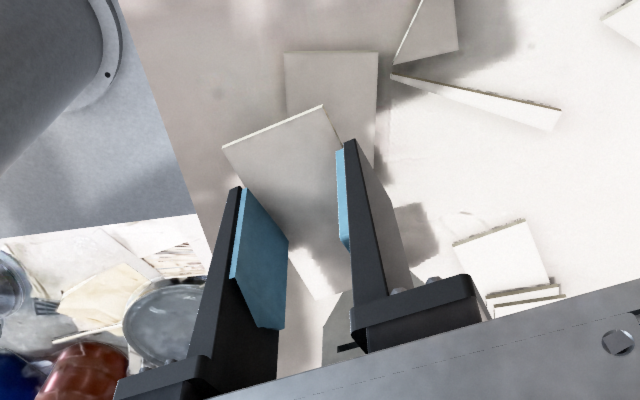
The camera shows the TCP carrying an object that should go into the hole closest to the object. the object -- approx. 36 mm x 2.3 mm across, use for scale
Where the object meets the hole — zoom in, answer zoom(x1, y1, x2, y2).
zoom(160, 10, 550, 400)
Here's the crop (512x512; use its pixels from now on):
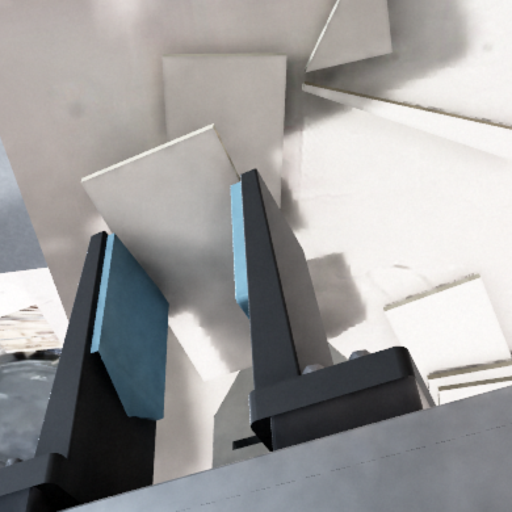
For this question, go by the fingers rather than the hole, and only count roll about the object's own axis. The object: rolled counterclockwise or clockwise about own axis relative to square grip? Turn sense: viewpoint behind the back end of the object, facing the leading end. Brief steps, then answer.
Across its leading end, its midline runs from (204, 378) to (319, 342)
Square in the fingers, that would run from (204, 377) to (319, 343)
So it's rolled about 2° counterclockwise
Answer: Counterclockwise
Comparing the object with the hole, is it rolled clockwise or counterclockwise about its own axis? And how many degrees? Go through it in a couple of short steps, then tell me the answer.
Across its leading end, its midline runs from (204, 378) to (319, 342)
Matched to the hole, that would run from (204, 378) to (319, 342)
So it's rolled about 0°
Answer: 0°
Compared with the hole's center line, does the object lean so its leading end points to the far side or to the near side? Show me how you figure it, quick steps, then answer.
Leading end at (260, 361)
50 mm back along its center line: (185, 225)
If it were straight, that would be at (186, 227)
The difference has a component of 2.8 px to the far side
At about 1.83 px/mm, that's 2.8 / 1.83 = 1.5 mm
Its back end leans asin(1.5 / 50) = 2° that way, so its leading end points to the near side
Answer: Near side
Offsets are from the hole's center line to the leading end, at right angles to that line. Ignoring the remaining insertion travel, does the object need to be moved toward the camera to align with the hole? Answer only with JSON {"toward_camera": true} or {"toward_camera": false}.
{"toward_camera": true}
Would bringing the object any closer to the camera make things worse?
No
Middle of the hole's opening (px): (289, 430)
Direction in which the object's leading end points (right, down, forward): [0.42, 0.77, 0.48]
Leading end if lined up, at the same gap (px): (257, 374)
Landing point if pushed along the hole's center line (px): (291, 417)
